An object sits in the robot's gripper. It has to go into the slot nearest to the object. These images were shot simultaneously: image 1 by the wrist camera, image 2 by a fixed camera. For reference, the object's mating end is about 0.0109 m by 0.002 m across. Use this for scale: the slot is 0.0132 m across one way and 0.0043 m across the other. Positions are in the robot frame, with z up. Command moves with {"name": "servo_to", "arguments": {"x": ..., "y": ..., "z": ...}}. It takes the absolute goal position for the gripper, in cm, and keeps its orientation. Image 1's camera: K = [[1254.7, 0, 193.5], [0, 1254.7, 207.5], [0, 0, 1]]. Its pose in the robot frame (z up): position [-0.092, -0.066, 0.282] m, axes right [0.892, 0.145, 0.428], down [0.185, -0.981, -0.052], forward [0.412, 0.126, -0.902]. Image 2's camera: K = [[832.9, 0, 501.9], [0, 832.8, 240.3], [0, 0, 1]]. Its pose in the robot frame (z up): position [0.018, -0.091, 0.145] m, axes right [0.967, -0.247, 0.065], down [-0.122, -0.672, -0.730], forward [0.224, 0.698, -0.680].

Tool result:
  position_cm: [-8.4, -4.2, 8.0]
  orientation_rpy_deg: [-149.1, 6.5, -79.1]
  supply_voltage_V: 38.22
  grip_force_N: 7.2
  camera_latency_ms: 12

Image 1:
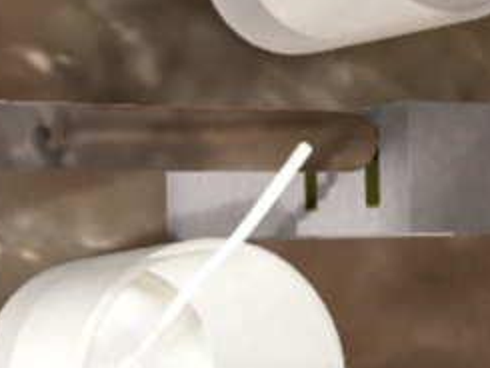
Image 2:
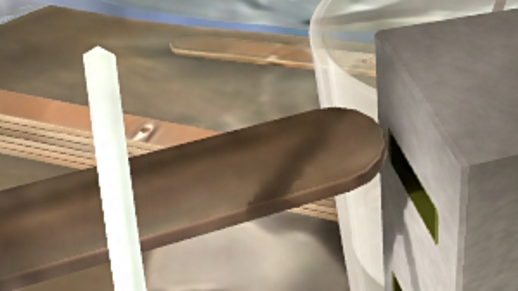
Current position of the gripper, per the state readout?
[-8.4, -4.2, 8.0]
